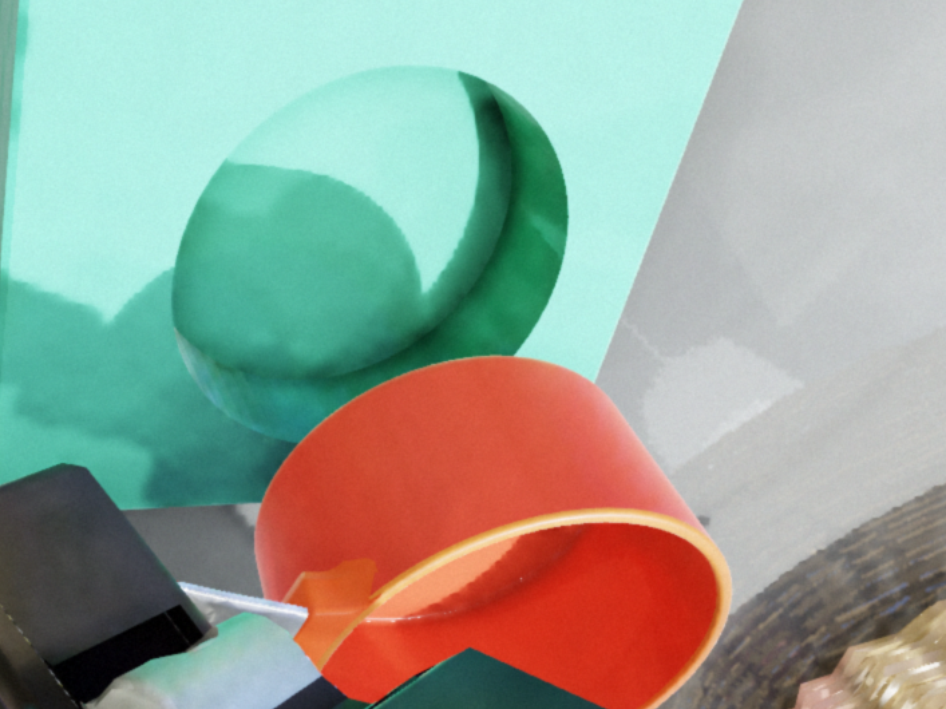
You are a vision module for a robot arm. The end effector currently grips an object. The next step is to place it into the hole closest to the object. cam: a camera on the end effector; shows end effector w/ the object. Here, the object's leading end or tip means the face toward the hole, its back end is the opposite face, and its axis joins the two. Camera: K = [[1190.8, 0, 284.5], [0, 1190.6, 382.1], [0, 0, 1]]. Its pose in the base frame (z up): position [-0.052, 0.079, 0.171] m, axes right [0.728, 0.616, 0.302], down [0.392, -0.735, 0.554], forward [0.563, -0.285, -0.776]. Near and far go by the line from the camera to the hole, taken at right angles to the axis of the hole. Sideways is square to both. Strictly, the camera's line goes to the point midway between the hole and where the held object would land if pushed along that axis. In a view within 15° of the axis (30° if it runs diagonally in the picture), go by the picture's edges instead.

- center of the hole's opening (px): [379, 273]
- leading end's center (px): [440, 494]
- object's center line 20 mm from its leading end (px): [485, 597]
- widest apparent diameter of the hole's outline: 429 px
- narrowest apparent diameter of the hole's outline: 343 px
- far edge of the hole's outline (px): [463, 401]
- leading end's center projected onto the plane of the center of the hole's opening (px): [392, 419]
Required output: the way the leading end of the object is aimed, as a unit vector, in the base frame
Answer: [-0.03, 0.15, -0.99]
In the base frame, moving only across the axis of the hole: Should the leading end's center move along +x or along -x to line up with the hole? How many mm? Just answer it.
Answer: 21.6 mm -x
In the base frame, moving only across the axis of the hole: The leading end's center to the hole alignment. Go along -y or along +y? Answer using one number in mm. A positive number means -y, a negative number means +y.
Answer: -19.6
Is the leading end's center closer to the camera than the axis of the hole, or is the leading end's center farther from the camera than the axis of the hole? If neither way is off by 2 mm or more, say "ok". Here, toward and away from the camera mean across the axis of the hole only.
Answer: farther
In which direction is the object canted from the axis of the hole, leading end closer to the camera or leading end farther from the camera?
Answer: closer
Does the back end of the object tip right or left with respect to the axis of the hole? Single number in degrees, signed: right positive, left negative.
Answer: -8
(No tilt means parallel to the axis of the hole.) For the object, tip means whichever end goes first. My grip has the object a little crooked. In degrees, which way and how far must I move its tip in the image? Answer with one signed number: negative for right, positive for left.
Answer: 8°
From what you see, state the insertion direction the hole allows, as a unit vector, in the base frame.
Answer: [0.00, 0.00, -1.00]
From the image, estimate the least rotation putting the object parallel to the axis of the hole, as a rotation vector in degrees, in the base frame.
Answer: [-8, -1, 0]
